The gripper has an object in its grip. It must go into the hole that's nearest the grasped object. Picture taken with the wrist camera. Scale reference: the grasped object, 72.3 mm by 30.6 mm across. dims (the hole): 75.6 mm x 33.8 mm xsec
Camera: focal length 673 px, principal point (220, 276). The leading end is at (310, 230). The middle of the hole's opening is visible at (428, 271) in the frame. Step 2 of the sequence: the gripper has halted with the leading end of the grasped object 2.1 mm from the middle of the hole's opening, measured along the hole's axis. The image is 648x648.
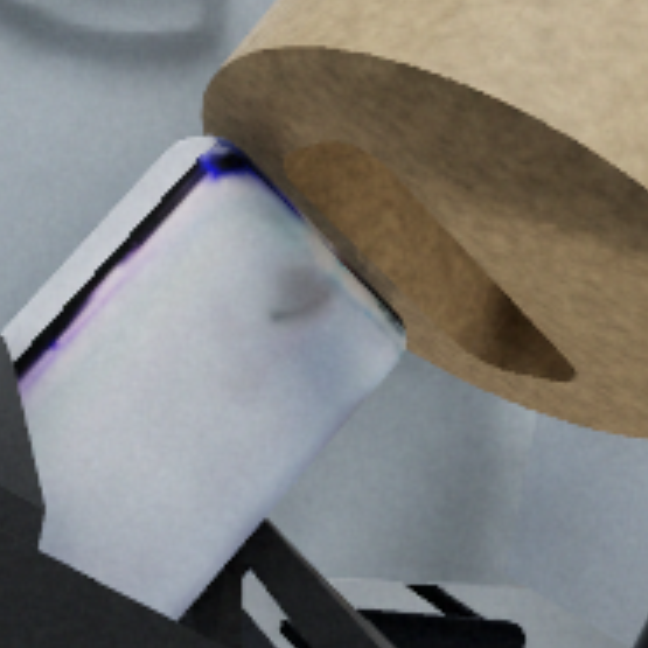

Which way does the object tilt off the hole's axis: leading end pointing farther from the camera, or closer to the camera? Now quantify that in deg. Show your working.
If it were straight, the object would be seen about 70° from end-on
It's seen about 78° from end-on
Its rear end leans 78 - 70 = 8° farther from the camera, so its leading end points closer to the camera
=> Closer, 8°

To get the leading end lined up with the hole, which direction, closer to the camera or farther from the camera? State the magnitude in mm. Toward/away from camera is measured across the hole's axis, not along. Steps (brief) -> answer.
Leading end at (310, 230), hole at (428, 271)
Gap along the axis ≈ 2.1 mm
Pushed straight in, it lands at (315, 223)
Its miss has a component of 23.0 px farther from the camera
Scale that way ≈ 1.68 px/mm
Offset = 23.0 / 1.68 = 13.7 mm
=> Closer, 13.7 mm

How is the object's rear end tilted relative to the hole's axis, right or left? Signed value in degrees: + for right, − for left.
-6
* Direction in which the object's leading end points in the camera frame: [0.66, -0.75, 0.08]
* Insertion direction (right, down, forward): [0.59, -0.78, 0.21]
